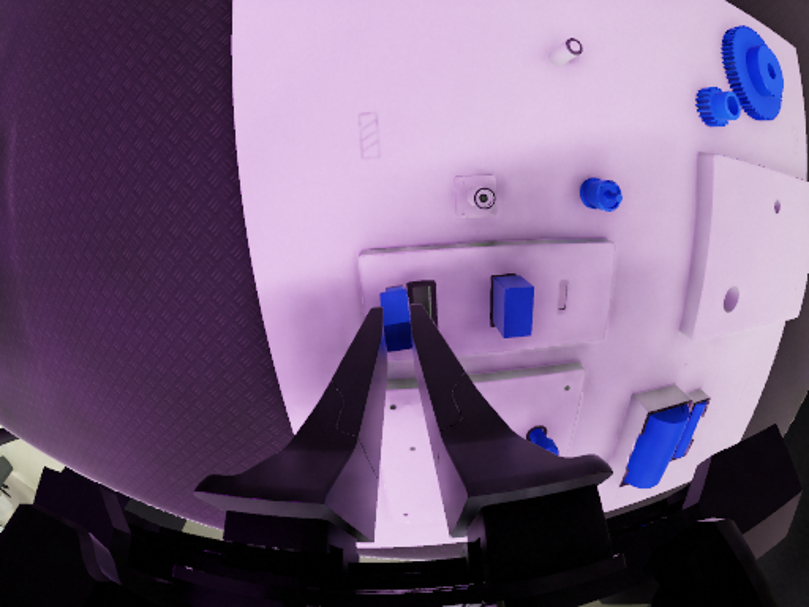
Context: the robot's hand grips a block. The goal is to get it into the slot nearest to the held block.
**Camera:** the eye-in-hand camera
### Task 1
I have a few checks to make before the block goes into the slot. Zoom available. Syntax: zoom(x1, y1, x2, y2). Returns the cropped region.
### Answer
zoom(320, 200, 480, 360)
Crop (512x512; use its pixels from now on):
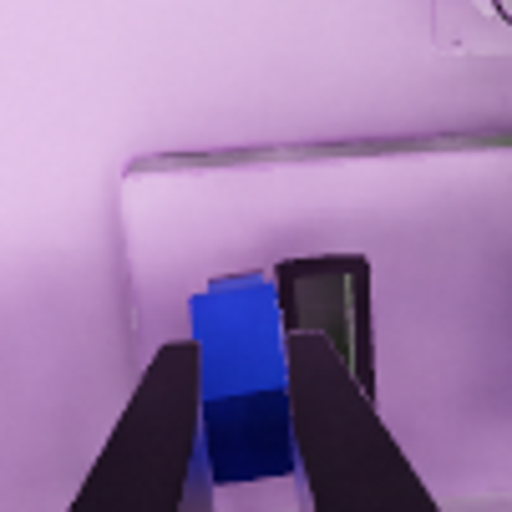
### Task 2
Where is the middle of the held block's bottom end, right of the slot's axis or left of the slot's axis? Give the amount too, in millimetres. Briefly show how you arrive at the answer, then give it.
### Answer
Leading end at (248, 344), slot at (326, 345)
Gap along the axis ≈ 11.5 mm
Pushed straight in, it lands at (248, 313)
Its miss has a component of 74.9 px left
Scale that way ≈ 7.62 px/mm
Offset = 74.9 / 7.62 = 9.8 mm
Final answer: Left, 9.8 mm
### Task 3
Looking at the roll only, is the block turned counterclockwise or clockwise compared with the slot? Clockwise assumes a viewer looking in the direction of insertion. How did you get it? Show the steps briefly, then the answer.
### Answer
Across its leading end, its midline runs from (221, 349) to (275, 339)
Matched to the slot, that would run from (221, 346) to (275, 342)
So it's rolled about 6° counterclockwise
Final answer: Counterclockwise
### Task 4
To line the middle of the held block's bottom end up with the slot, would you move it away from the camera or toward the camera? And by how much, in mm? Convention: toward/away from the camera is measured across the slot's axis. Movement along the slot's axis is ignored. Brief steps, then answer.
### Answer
Leading end at (248, 344), slot at (326, 345)
Gap along the axis ≈ 11.5 mm
Pushed straight in, it lands at (248, 313)
Its miss has a component of 40.4 px toward the camera
Scale that way ≈ 7.15 px/mm
Offset = 40.4 / 7.15 = 5.7 mm
Final answer: Away, 5.7 mm
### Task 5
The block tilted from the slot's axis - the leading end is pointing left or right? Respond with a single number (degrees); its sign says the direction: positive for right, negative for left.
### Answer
0
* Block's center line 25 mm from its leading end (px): (249, 433)
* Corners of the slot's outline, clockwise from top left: (294, 277), (351, 272), (358, 410), (302, 414)
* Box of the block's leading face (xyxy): [207, 268, 287, 416]
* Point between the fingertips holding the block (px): (236, 369)
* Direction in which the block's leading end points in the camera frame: [-0.02, -0.35, 0.94]
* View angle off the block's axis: 21 deg
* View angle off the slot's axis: 21 deg
